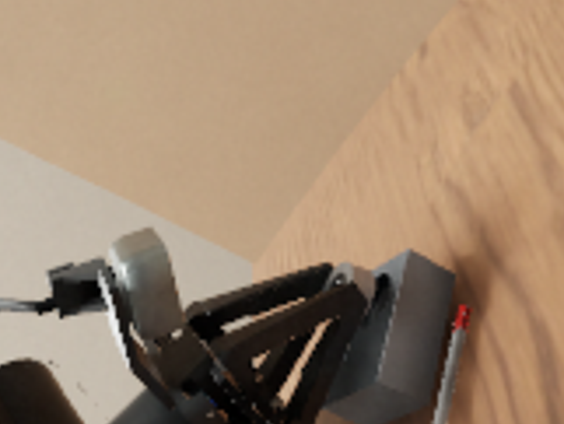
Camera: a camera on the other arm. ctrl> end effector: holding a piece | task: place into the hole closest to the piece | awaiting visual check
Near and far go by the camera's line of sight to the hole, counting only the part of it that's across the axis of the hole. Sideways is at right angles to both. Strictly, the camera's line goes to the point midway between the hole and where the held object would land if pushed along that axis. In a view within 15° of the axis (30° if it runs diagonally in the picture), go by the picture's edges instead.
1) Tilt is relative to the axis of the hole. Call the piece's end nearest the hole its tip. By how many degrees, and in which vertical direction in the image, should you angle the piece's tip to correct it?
6° down
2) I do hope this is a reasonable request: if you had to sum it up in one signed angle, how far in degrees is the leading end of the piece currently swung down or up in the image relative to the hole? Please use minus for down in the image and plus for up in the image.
+6°
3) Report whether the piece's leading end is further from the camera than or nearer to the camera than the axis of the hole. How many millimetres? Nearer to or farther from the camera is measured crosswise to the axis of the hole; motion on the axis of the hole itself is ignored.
Can't tell exactly from this view: somewhere between 2.0 mm nearer and 17.0 mm further. A closer look or another angle would help.
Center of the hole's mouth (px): x=372, y=301
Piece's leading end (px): x=359, y=297
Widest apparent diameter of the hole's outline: 62 px
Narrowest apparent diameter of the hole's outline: 24 px
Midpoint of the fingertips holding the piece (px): x=348, y=282
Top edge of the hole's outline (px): x=387, y=273
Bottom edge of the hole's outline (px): x=359, y=328
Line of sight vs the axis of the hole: 66°
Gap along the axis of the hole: 6.5 mm
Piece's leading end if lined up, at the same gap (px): x=362, y=295
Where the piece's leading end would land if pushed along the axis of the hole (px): x=369, y=303
